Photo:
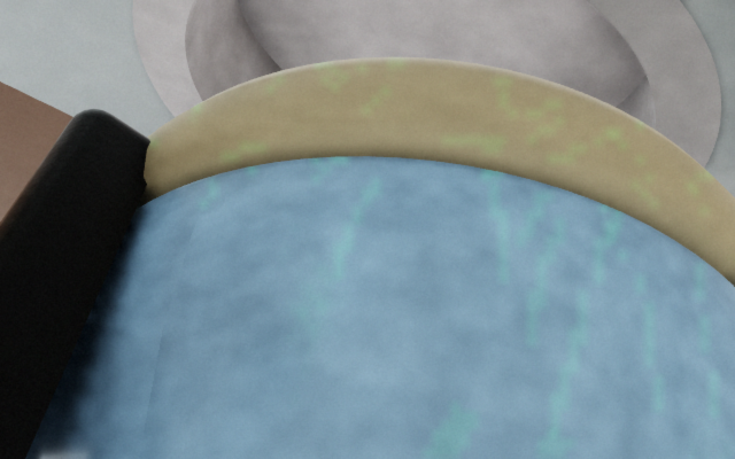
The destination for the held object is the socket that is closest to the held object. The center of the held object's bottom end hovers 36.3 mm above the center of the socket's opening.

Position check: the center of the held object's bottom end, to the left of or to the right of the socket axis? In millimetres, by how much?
Right, 7.1 mm

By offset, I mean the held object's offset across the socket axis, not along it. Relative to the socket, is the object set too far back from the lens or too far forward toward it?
Too far forward toward the lens, 17.9 mm.

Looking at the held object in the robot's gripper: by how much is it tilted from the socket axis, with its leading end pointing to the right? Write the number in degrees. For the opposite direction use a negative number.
-3.7

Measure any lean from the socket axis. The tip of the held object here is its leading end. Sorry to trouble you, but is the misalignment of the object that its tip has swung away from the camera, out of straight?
Yes

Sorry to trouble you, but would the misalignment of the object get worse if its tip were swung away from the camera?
Yes
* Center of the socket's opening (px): [408, 118]
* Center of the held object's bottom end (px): [418, 317]
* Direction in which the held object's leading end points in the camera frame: [0.15, -0.71, 0.69]
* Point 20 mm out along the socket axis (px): [374, 238]
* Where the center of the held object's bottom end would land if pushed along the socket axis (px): [482, 47]
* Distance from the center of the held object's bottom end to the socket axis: 19.2 mm
